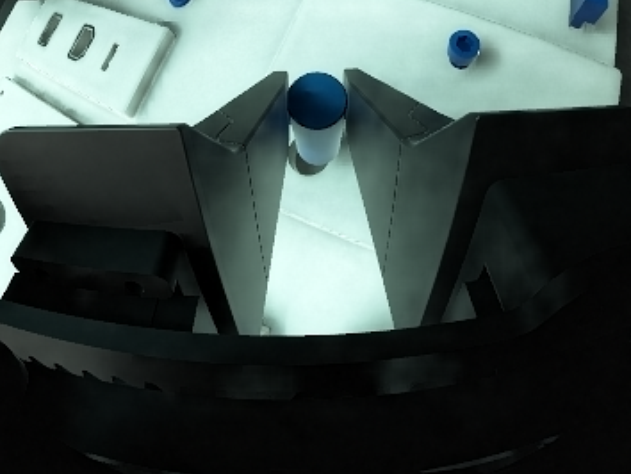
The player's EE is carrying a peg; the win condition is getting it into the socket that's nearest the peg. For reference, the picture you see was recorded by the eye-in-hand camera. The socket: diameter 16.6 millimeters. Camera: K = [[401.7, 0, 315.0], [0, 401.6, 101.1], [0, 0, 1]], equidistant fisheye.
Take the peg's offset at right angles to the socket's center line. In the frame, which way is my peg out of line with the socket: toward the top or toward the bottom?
top
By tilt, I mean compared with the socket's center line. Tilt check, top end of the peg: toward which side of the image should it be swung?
Left
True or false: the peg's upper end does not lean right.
false
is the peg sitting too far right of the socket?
yes
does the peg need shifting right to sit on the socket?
no
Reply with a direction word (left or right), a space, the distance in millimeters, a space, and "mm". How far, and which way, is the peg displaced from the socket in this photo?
right 5.1 mm
